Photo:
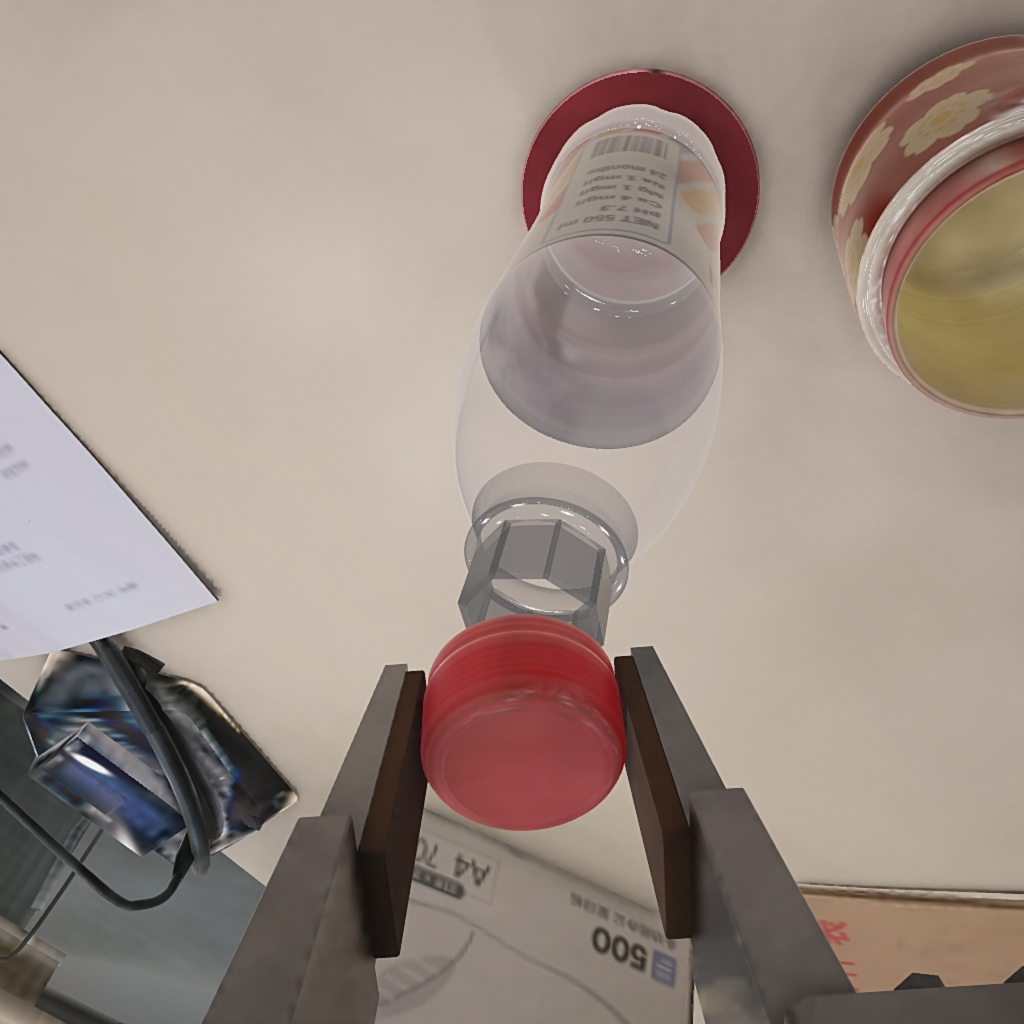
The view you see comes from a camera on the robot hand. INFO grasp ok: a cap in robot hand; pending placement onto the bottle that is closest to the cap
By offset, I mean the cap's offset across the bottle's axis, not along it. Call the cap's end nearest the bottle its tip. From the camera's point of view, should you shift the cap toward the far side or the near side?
The near side
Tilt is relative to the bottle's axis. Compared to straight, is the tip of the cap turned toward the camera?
No
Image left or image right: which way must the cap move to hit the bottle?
Image left
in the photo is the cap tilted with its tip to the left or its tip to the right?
left
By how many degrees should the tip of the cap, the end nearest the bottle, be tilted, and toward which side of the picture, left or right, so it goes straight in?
10° to the right
